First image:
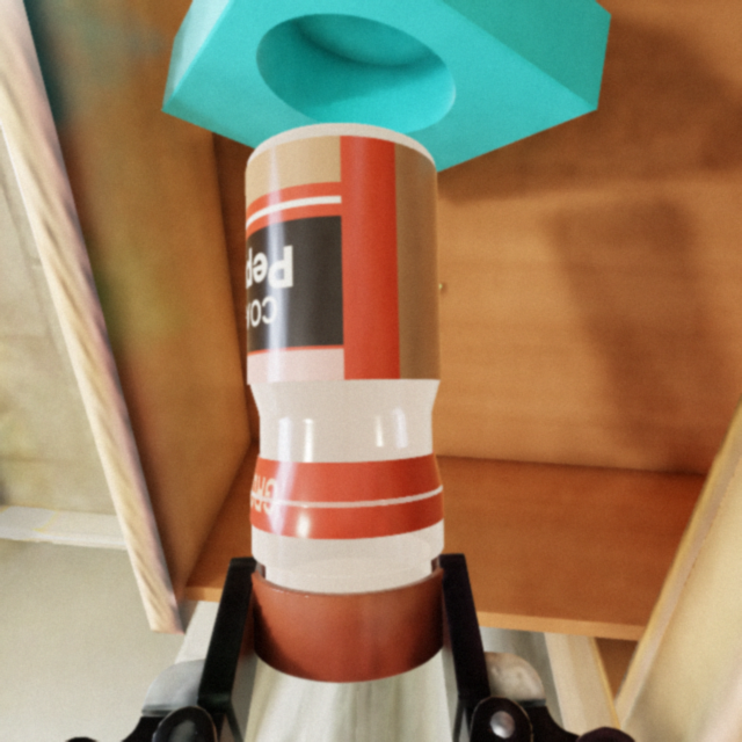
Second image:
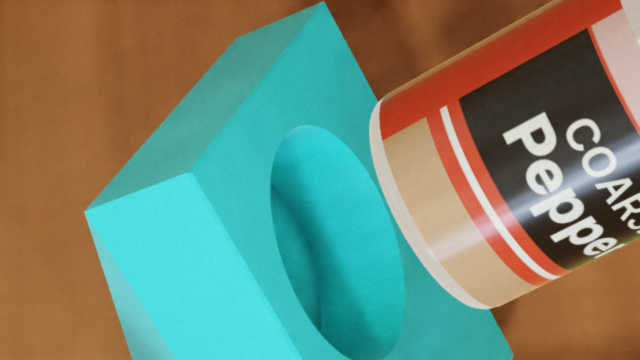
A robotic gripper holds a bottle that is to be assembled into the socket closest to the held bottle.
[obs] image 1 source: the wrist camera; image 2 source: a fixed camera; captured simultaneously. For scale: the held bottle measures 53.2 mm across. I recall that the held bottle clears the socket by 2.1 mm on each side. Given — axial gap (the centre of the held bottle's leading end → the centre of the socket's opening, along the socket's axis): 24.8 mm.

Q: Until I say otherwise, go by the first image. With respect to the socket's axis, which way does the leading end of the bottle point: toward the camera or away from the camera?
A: away
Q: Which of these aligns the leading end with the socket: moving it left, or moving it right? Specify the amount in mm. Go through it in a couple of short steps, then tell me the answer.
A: Leading end at [341, 164], socket at [356, 84]
Gap along the axis ≈ 24.8 mm
Pushed straight in, it lands at [355, 79]
Its miss has a component of 1.1 px left
Scale that way ≈ 3.52 px/mm
Offset = 1.1 / 3.52 = 0.3 mm
Final answer: right, 0.3 mm
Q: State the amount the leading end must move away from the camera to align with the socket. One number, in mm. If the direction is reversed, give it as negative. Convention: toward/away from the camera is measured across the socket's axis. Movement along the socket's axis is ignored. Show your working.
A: The first image: leading end at [341, 164], socket at [356, 84]
The second image: leading end at [428, 207], socket at [341, 242]
Let g be the gap along the axis, d the offset away from the first image's camera, and s the offset to the right in the first image
s ≈ -0.3 mm
In the first image it looks 20.4 mm out along the axis: 0.87 g + 0.49 d = 20.4
In the second image it looks -1.3 mm across the axis (down is positive): 0.65 d - 0.76 s = -1.3
Solving: g = 24.8 mm, d = -2.4 mm
Final answer: +2.4
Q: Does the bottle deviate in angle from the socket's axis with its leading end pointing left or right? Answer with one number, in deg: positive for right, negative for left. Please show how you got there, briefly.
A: Leading end at [341, 164]
50 mm back along its center line: [344, 340]
If it were straight, that would be at [312, 338]
The difference has a component of 31.8 px right
At about 3.6 px/mm, that's 31.8 / 3.6 = 8.8 mm
Its back end leans asin(8.8 / 50) = 10° that way, so its leading end points left
Final answer: -10
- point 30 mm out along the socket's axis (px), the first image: [339, 185]
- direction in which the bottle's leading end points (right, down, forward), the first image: [-0.02, -1.00, 0.05]
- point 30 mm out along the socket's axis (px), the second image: [454, 205]
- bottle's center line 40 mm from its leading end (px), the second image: [586, 124]
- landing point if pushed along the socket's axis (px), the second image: [335, 238]
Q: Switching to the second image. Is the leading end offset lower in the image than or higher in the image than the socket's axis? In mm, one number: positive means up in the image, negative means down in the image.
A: +1.4
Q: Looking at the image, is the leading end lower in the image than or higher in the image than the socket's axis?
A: higher
